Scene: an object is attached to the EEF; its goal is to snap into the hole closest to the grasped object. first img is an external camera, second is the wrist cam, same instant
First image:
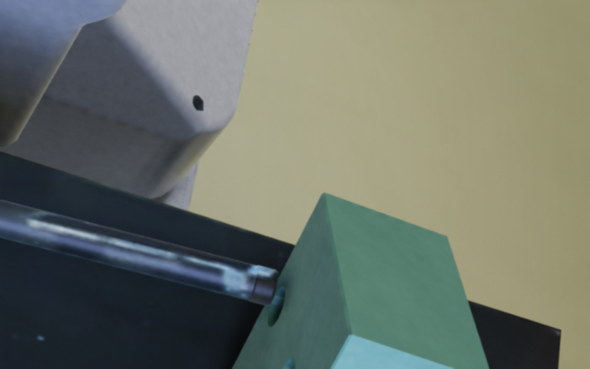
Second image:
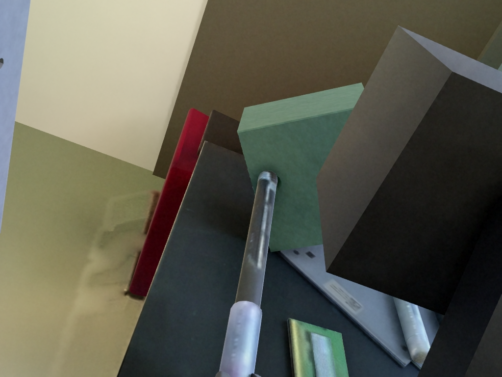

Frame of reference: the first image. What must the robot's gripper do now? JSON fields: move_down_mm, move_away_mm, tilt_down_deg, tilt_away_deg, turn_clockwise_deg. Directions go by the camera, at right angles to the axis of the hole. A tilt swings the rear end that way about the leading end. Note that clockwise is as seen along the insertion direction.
{"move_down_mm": 5.0, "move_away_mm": 2.8, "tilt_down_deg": -4, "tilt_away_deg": -7, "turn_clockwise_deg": 0}
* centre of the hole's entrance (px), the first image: (276, 306)
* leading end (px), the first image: (274, 288)
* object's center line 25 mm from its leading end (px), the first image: (193, 267)
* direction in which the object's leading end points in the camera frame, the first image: [0.96, 0.25, 0.15]
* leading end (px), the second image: (268, 177)
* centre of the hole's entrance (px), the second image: (270, 183)
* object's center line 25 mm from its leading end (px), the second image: (263, 204)
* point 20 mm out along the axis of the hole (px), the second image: (268, 200)
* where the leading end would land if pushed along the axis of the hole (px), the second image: (268, 175)
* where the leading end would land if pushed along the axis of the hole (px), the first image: (284, 291)
